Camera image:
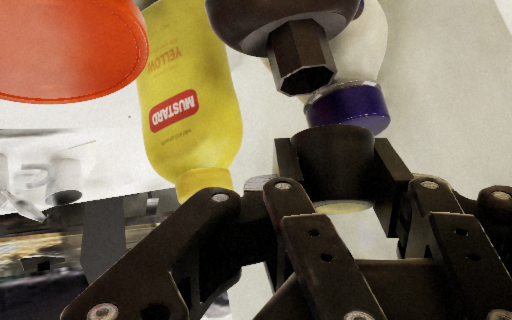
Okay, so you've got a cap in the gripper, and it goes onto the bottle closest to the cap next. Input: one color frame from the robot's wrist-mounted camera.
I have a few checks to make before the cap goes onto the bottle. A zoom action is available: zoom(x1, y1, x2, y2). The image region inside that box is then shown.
zoom(210, 0, 440, 230)
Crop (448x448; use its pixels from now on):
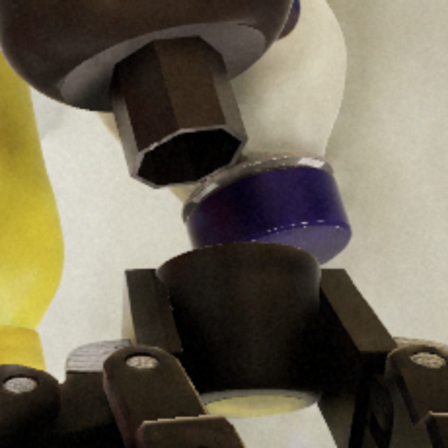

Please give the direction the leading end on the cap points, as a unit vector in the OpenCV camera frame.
[-0.01, -0.95, 0.31]

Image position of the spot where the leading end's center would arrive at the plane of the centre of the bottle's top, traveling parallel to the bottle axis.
(195, 137)

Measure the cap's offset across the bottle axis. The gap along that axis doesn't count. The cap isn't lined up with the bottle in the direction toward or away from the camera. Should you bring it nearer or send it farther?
Farther

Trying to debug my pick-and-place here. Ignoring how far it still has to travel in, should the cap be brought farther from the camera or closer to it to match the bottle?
Farther

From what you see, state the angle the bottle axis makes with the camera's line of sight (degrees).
63°

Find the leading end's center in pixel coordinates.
(235, 272)

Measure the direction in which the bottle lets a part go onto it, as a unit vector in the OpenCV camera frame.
[-0.21, -0.92, 0.33]

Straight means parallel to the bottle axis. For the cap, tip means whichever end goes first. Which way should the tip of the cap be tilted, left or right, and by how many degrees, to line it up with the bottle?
Left, 12 degrees

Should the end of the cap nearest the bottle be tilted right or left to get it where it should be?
left

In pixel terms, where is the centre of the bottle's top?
(188, 158)

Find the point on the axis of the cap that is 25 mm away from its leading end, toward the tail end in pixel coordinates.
(244, 398)
